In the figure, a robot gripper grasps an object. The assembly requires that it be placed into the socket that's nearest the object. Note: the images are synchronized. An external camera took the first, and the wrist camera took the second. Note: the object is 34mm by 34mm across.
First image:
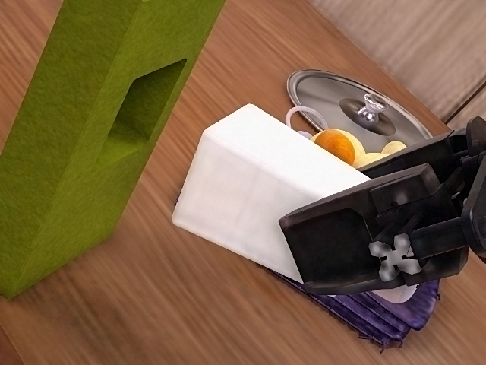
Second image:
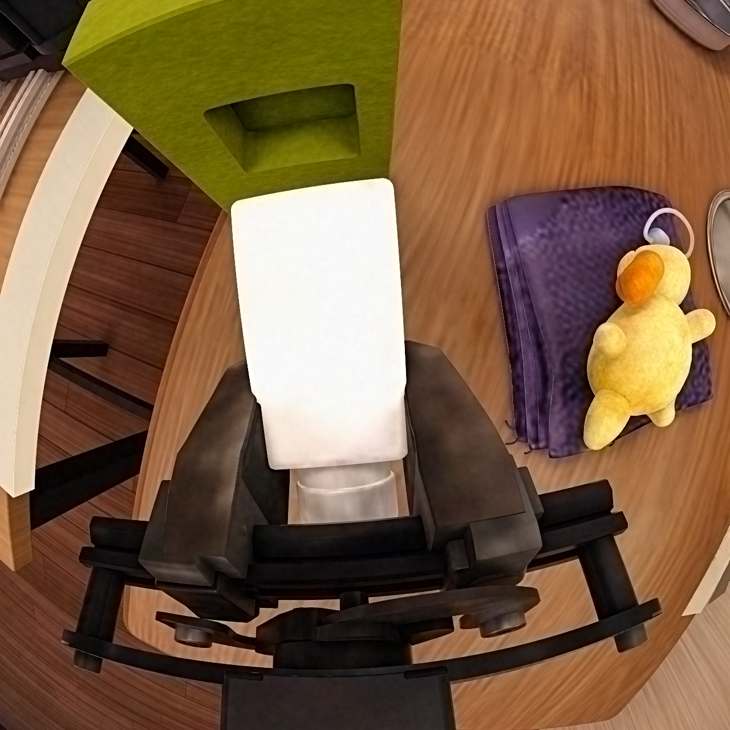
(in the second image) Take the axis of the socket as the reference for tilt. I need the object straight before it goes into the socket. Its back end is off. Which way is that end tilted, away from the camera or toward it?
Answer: Toward the camera.

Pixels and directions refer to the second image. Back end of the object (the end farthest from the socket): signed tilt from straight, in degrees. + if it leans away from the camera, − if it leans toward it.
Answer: -6°

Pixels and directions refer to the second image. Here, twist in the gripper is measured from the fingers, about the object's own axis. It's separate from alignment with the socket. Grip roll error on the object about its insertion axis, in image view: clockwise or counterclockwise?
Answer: counterclockwise

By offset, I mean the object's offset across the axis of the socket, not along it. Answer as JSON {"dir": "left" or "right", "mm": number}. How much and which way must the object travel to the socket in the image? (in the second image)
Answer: {"dir": "left", "mm": 6.3}

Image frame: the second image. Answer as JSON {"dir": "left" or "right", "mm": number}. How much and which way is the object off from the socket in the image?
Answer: {"dir": "right", "mm": 6.3}

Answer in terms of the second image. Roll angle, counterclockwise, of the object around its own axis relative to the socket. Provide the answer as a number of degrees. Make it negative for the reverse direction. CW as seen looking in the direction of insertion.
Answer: 0

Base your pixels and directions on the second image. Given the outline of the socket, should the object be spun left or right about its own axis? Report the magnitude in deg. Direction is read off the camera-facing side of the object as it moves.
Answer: 0 degrees

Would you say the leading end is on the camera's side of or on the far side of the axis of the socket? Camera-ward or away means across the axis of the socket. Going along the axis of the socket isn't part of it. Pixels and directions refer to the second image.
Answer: Far side

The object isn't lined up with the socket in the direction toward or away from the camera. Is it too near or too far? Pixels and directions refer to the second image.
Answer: Too far
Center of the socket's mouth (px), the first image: [140, 114]
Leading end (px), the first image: [209, 160]
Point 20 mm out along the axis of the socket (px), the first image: [191, 150]
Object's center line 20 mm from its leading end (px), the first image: [264, 190]
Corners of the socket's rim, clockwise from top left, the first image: [133, 79], [188, 56], [146, 145], [89, 175]
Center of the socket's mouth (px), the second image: [290, 133]
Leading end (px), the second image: [320, 219]
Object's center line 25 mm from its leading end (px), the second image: [328, 319]
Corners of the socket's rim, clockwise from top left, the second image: [199, 111], [355, 82], [361, 156], [246, 173]
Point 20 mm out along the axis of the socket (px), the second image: [293, 201]
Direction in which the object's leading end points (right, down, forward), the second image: [-0.10, -0.99, 0.08]
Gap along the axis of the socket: 24.7 mm
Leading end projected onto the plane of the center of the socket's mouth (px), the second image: [314, 135]
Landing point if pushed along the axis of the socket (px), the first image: [146, 117]

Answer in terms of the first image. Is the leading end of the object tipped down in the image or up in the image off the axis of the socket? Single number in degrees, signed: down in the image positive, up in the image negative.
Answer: +6

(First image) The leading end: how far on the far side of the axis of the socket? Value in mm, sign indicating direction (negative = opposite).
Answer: +6.4
